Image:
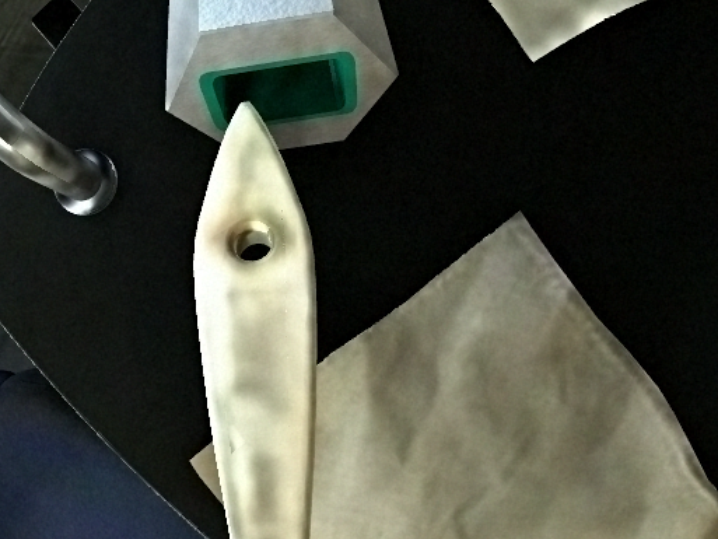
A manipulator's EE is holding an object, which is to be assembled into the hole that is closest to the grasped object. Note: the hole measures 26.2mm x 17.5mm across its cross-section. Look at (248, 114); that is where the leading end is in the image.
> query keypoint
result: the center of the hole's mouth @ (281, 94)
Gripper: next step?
Swing the object's rear end 5 degrees towards the camera, pivoting on its leading end. Roll it 3 degrees counterclockwise, as seen from its rear end. Shift the object 7 mm right. Then push it straight in.
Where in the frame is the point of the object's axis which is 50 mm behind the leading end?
(263, 363)
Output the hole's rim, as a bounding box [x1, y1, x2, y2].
[209, 57, 346, 127]
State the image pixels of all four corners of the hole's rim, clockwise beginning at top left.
(209, 77), (342, 57), (346, 109), (227, 127)
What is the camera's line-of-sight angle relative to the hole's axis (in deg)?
53 degrees
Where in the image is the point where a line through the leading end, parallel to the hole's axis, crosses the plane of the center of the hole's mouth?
(247, 101)
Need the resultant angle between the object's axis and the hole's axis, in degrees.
5 degrees
